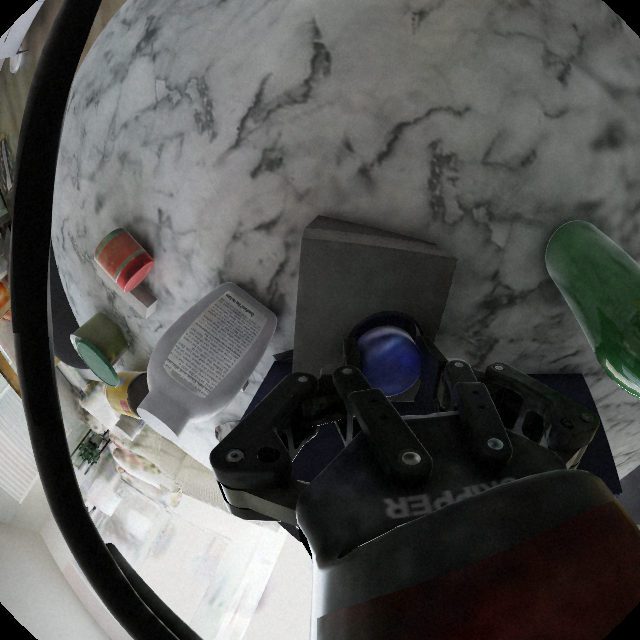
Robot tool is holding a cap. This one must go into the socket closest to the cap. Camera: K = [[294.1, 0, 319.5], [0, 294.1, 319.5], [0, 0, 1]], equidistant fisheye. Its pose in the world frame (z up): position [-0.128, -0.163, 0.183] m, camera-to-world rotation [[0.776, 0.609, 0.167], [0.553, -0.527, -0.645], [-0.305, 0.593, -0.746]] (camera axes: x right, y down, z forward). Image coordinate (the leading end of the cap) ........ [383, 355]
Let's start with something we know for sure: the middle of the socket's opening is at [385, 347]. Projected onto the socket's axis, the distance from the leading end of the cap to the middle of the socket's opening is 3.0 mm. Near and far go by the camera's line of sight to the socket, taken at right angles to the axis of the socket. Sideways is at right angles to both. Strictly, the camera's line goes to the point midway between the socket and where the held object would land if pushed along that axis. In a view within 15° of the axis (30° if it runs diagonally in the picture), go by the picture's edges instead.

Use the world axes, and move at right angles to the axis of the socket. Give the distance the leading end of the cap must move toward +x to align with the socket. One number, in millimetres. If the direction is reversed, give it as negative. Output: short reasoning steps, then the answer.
Move to the right ≈ 2.4 mm, along [0.48, 0.80, -0.35]
Move further from the camera ≈ -3.1 mm, along [0.87, -0.50, 0.06]
x: 2.4 × 0.48 + -3.1 × 0.87 = -1.5 mm
Answer: -1.5
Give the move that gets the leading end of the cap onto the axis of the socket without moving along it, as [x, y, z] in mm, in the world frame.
[-1.5, 3.5, -1.1]
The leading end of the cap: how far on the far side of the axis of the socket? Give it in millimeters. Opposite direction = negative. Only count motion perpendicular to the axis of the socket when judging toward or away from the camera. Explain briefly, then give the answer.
Leading end at [383, 355], socket at [385, 347]
Gap along the axis ≈ 3.0 mm
Pushed straight in, it lands at [382, 352]
Its miss has a component of 4.2 px further from the camera
Scale that way ≈ 1.37 px/mm
Offset = 4.2 / 1.37 = 3.1 mm
Answer: 3.1
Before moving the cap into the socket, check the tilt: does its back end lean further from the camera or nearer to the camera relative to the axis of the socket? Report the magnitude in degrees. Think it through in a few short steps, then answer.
If it were straight, the cap would be seen about 36° from end-on
It's seen about 31° from end-on
Its back end leans 36 - 31 = 5° nearer to the camera, so its leading end points further from the camera
Answer: 5 degrees nearer
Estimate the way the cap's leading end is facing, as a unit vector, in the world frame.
[-0.06, -0.39, -0.92]
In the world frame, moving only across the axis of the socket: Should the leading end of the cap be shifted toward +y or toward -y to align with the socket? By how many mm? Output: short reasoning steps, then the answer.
Move to the right ≈ 2.4 mm, along [0.48, 0.80, -0.35]
Move further from the camera ≈ -3.1 mm, along [0.87, -0.50, 0.06]
y: 2.4 × 0.8 + -3.1 × -0.5 = 3.5 mm
Answer: 3.5 mm +y
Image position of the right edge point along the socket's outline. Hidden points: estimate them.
[420, 334]
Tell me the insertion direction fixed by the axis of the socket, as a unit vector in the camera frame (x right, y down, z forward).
[0.00, -0.45, 0.89]
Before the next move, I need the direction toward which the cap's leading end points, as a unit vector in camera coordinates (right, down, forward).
[0.02, -0.37, 0.93]
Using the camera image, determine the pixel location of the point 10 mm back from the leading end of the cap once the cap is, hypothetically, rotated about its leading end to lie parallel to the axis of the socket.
[387, 365]
